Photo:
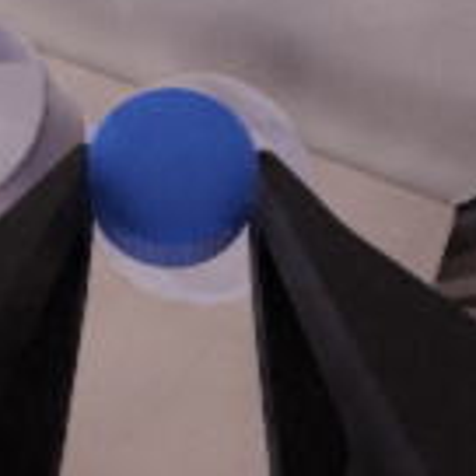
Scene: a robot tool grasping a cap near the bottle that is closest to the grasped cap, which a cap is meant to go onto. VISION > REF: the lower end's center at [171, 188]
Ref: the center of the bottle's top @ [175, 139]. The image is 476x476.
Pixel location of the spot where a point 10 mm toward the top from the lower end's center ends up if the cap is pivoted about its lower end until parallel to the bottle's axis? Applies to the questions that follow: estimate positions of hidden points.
[164, 177]
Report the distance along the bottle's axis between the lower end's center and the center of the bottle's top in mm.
Can't tell exactly from this far: probably 8 to 23 mm. A closer look would help.
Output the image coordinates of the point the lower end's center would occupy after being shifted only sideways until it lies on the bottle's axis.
[165, 115]
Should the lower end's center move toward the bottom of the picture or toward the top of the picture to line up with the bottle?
up
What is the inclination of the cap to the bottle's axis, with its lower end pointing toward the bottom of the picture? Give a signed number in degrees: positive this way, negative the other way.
12
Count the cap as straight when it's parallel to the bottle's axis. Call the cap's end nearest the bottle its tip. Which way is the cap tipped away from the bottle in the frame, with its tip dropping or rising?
dropping
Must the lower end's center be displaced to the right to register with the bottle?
no
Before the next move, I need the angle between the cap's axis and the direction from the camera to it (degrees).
22
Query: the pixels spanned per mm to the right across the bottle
4.6
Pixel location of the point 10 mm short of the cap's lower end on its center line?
[172, 165]
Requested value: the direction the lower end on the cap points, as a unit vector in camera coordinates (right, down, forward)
[0.00, 0.47, 0.88]
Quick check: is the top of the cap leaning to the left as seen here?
No.
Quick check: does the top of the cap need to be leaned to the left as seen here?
Yes.
